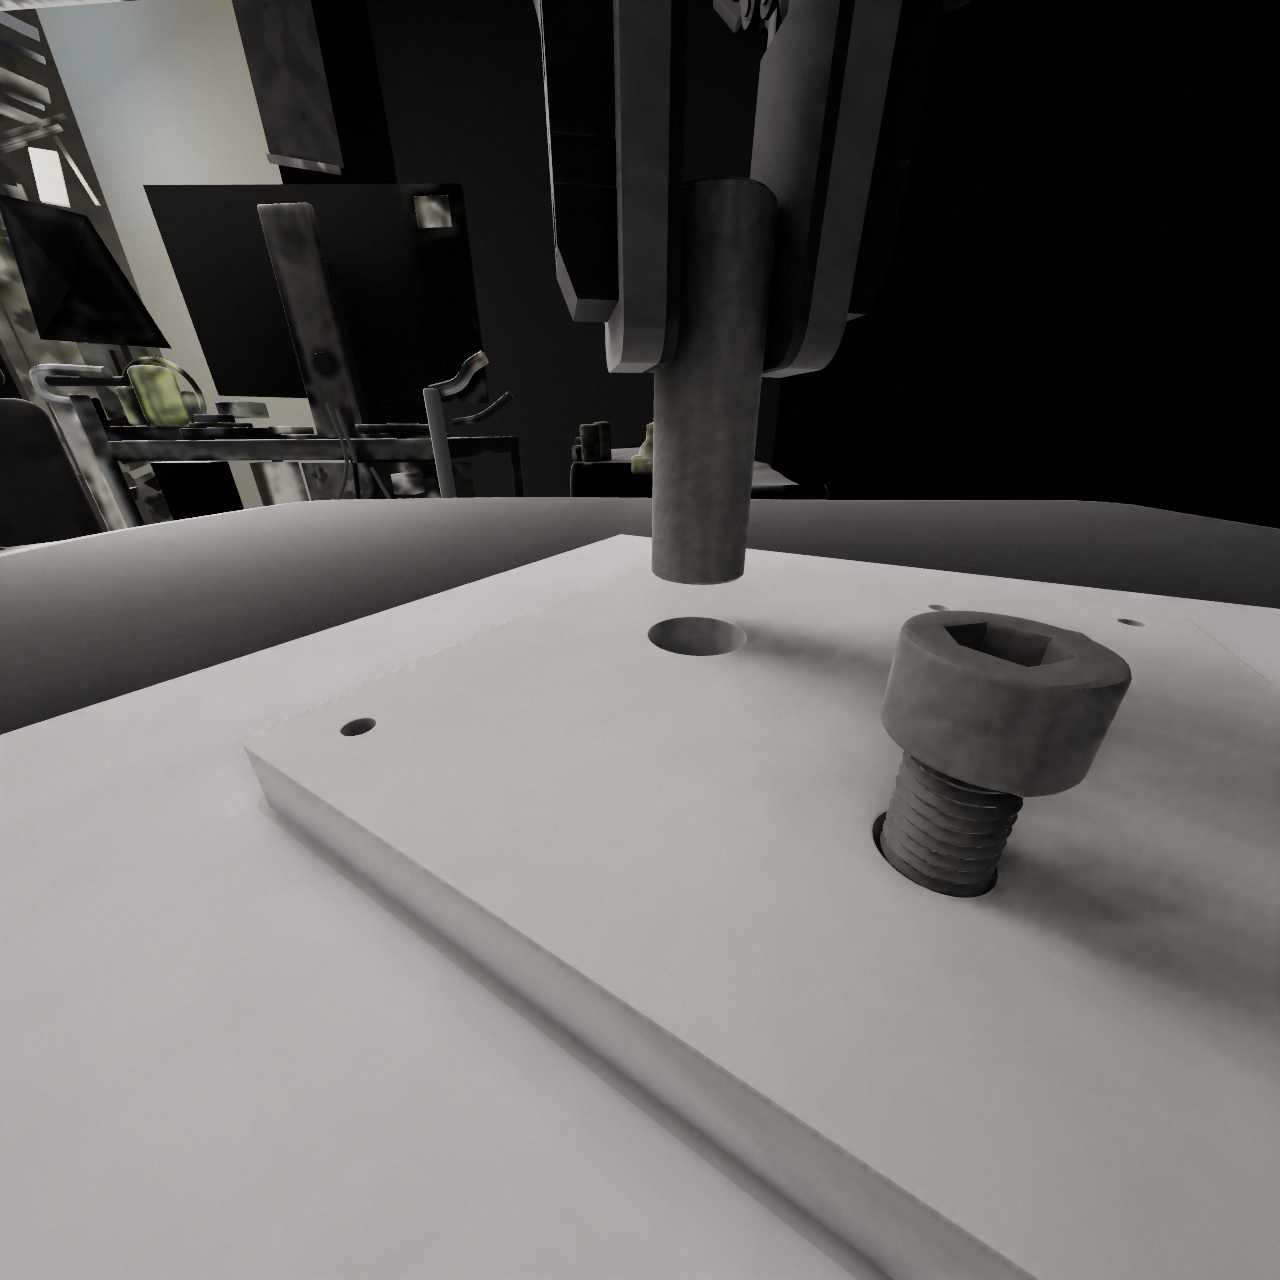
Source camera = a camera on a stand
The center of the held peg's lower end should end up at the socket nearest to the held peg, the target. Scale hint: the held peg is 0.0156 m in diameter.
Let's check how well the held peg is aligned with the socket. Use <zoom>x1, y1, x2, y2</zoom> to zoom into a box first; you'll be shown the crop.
<zoom>330, 160, 980, 810</zoom>
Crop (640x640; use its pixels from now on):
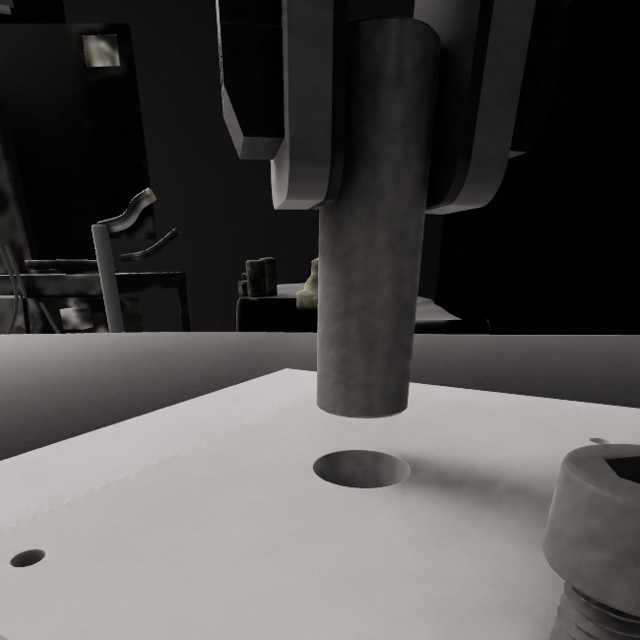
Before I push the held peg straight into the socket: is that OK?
Not yet. Shift the held peg 2.9 mm towards the camera. Then slide it straight in.
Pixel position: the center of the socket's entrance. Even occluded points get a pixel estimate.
(361, 466)
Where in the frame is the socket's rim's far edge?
(361, 449)
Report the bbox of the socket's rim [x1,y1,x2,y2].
[313, 449, 408, 487]
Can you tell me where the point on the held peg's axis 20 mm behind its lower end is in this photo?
(367, 282)
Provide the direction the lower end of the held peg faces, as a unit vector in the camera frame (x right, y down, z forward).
[0.00, 0.92, 0.39]
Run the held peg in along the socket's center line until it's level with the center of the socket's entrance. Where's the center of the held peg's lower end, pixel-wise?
(358, 460)
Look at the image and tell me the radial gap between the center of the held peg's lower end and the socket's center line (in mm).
2.9
